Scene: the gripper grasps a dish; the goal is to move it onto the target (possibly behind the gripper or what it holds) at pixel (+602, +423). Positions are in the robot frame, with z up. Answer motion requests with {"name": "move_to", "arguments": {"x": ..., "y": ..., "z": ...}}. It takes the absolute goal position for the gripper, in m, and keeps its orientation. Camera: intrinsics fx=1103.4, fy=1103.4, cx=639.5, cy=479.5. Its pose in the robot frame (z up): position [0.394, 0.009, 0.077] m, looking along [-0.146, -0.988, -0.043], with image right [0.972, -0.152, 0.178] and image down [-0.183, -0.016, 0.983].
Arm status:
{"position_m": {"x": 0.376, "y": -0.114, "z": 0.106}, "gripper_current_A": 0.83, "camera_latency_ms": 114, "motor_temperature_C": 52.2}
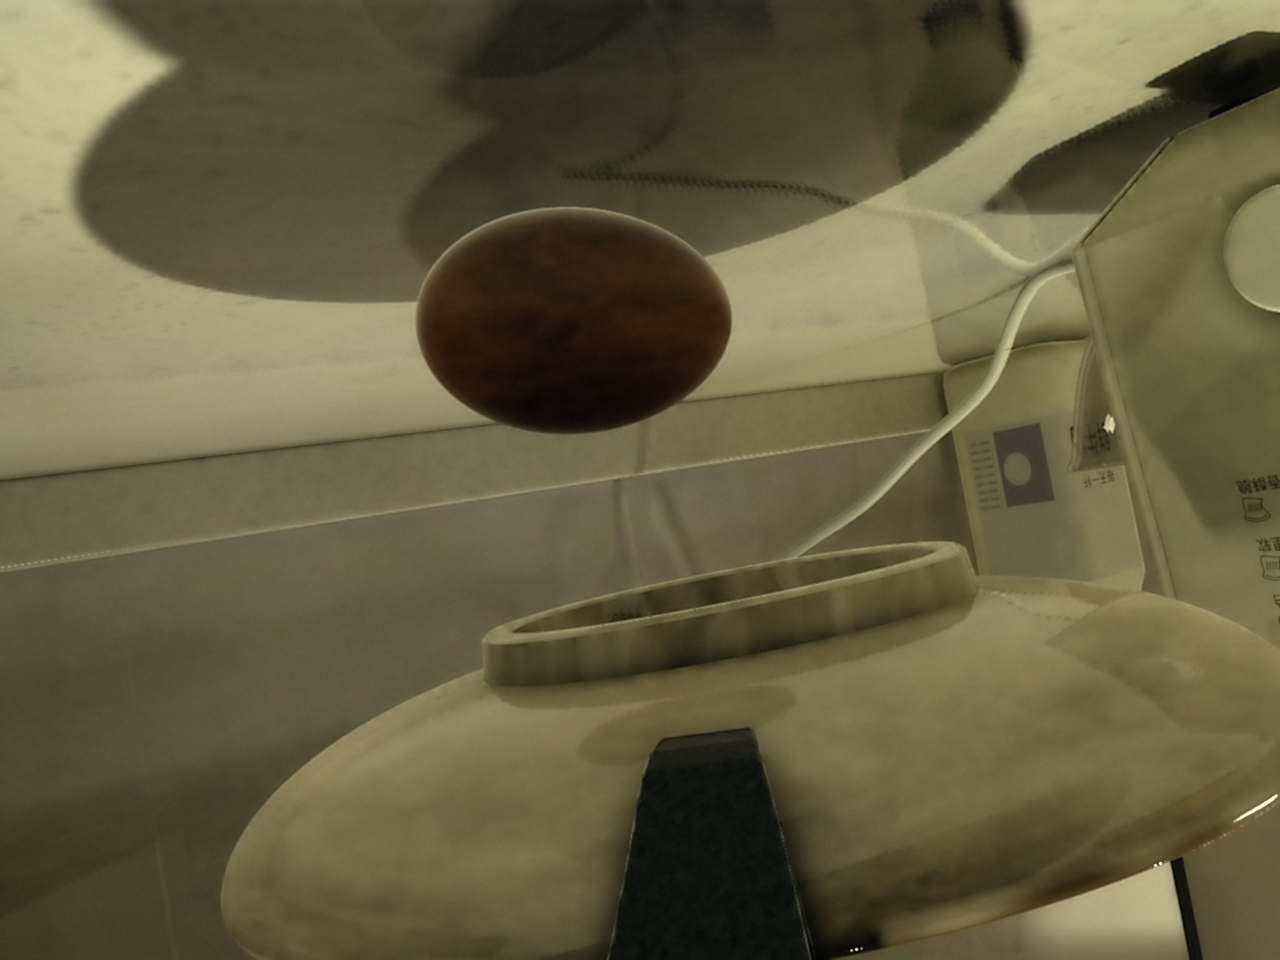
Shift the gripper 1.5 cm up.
{"name": "move_to", "arguments": {"x": 0.376, "y": -0.114, "z": 0.121}}
